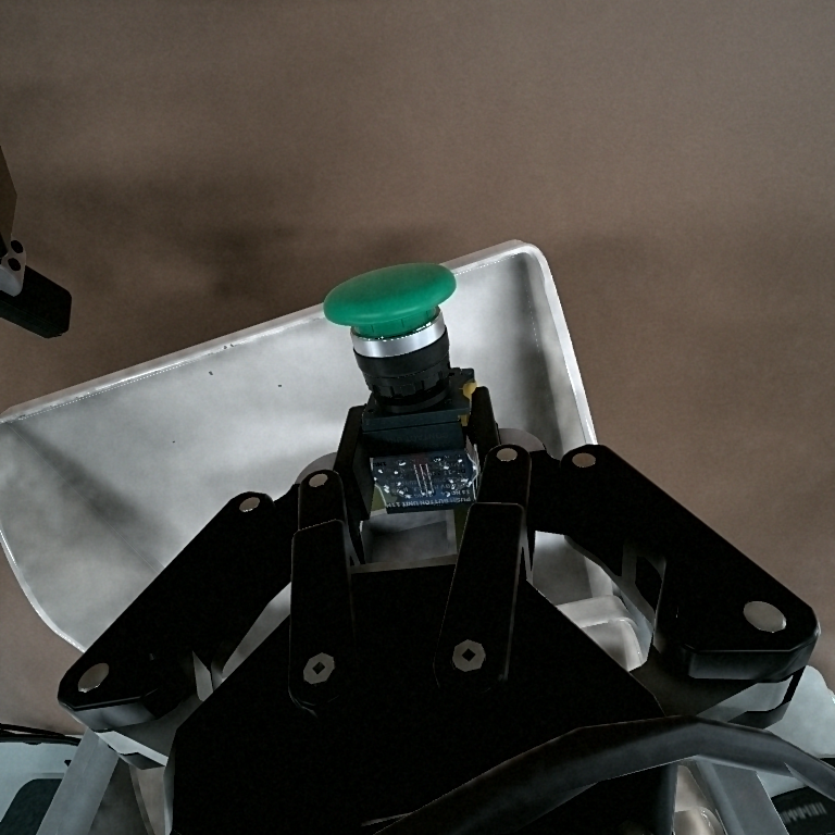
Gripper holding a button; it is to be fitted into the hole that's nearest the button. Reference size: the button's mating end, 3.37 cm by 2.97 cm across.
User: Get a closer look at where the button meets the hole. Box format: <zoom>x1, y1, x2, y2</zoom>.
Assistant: <zoom>160, 190, 580, 610</zoom>
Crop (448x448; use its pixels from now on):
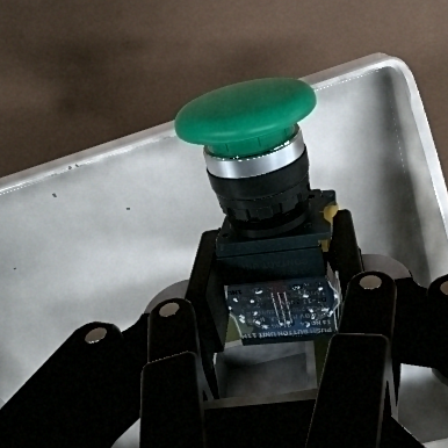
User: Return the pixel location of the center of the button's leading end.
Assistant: (293, 313)
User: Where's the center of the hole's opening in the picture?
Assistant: (258, 372)
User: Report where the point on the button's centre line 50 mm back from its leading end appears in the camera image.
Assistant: (263, 187)
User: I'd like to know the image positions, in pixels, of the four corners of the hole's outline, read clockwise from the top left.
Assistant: (216, 350), (304, 328), (308, 397), (208, 420)
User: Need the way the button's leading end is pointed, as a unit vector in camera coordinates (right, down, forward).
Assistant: [0.20, 0.83, 0.51]
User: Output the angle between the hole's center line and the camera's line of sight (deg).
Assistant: 45 degrees
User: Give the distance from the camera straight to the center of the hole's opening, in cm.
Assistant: 18.5 cm
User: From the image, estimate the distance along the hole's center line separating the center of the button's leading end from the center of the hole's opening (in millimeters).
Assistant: 11.8 mm
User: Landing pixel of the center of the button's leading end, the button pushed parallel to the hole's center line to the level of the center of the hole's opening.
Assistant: (303, 336)
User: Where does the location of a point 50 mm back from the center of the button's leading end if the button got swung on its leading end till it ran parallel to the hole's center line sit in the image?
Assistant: (241, 197)
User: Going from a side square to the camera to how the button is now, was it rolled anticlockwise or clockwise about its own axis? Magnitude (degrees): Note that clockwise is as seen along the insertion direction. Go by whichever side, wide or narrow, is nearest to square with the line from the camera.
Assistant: Clockwise, 13 degrees
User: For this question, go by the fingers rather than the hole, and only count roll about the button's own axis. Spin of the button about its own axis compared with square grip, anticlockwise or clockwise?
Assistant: Clockwise
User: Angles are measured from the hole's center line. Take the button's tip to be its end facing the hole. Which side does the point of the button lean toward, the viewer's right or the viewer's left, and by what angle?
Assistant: The viewer's left, 8°
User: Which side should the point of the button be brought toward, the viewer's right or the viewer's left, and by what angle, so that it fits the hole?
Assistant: The viewer's right, 8°
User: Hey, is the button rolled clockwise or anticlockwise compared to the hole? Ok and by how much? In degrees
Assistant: Clockwise, 5 degrees
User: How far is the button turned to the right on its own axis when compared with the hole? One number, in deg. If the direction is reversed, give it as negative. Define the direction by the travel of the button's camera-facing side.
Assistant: -5
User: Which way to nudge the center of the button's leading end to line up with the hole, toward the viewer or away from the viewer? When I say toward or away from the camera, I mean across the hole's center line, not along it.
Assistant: Toward
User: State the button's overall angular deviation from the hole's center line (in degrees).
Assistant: 8 degrees
